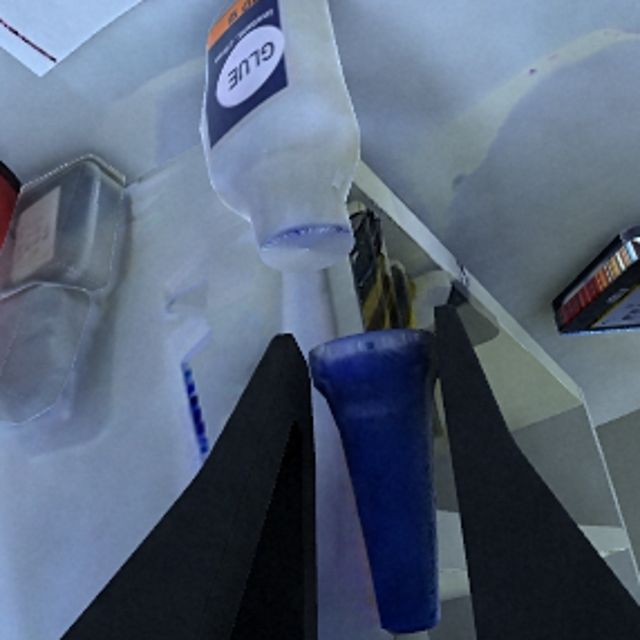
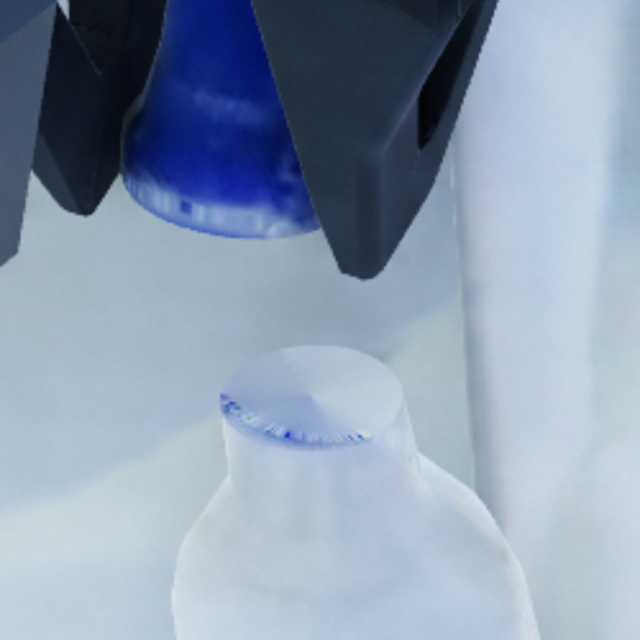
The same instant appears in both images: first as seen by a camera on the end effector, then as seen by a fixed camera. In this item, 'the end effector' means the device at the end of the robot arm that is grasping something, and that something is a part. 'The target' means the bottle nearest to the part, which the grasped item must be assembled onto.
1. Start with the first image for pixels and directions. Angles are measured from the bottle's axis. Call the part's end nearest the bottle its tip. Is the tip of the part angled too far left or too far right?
Too far right
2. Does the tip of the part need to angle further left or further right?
Further left
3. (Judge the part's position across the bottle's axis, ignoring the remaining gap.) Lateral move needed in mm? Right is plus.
-8.6 mm
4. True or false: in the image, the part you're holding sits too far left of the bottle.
False
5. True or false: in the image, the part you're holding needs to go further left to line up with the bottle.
True
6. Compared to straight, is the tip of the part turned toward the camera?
Yes
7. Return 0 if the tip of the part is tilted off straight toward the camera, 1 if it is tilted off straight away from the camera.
0
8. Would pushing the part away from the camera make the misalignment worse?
Yes
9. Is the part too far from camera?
Yes
